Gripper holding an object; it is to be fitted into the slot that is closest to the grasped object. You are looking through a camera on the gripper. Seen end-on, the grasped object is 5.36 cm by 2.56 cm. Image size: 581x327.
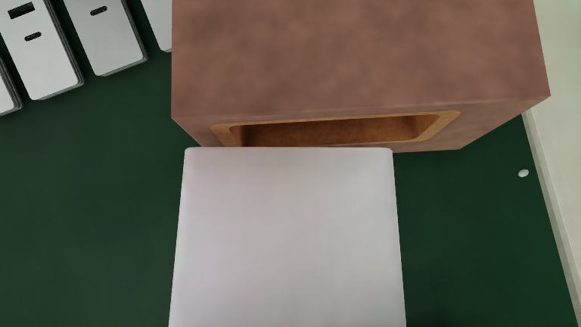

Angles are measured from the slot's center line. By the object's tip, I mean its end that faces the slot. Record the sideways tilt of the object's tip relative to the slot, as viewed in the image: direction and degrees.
Right, 3°
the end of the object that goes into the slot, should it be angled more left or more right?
left
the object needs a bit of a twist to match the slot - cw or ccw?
ccw
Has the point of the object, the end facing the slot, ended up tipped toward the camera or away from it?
Away from it
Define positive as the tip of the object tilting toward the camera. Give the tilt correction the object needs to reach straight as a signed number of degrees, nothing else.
7
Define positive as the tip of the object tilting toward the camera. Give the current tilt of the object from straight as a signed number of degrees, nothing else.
-7
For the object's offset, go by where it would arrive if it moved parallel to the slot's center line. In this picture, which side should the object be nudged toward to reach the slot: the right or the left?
It should be nudged toward the right.
